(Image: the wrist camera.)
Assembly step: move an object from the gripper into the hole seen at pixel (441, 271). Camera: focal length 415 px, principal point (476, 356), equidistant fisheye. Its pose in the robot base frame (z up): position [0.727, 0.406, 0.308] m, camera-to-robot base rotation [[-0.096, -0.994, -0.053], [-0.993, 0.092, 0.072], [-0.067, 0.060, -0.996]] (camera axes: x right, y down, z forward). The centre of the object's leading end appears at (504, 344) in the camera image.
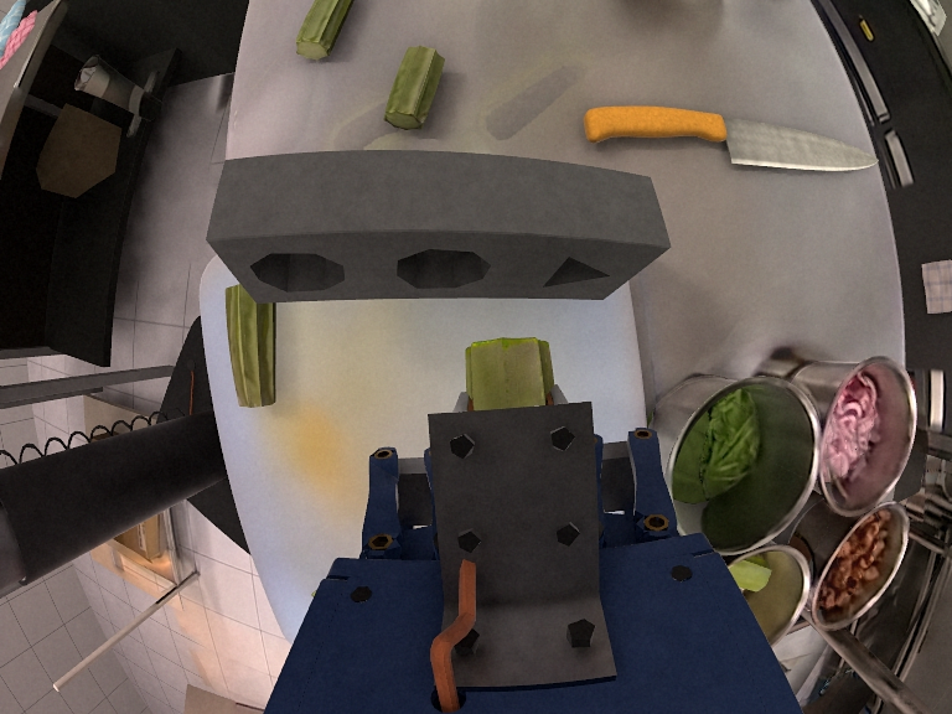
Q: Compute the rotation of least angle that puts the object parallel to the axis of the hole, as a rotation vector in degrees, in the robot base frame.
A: [0, 5, 1]

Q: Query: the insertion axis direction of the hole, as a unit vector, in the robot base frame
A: [0.96, 0.00, -0.27]

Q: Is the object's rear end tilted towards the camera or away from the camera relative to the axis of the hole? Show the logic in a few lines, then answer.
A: If it were straight, the object would be seen about 76° from end-on
It's seen about 81° from end-on
Its rear end leans 81 - 76 = 5° away from the camera, so its leading end points towards the camera
So: Away

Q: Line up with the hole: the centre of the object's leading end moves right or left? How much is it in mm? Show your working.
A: Leading end at (504, 344), hole at (441, 271)
Gap along the axis ≈ 36.0 mm
Pushed straight in, it lands at (497, 272)
Its miss has a component of 56.2 px right
Scale that way ≈ 2.11 px/mm
Offset = 56.2 / 2.11 = 26.6 mm
So: Left, 26.6 mm

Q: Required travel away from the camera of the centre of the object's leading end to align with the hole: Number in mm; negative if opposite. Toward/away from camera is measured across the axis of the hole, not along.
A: -6.2

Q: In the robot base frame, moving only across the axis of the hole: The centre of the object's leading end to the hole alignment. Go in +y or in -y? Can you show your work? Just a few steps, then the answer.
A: Move right ≈ -26.6 mm, along [-0.02, -1.00, -0.07]
Move away from the camera ≈ -6.2 mm, along [-0.27, 0.07, -0.96]
y: -26.6 × -1.0 + -6.2 × 0.07 = 26.2 mm
So: +y
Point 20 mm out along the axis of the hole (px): (443, 311)
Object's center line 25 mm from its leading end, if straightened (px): (509, 398)
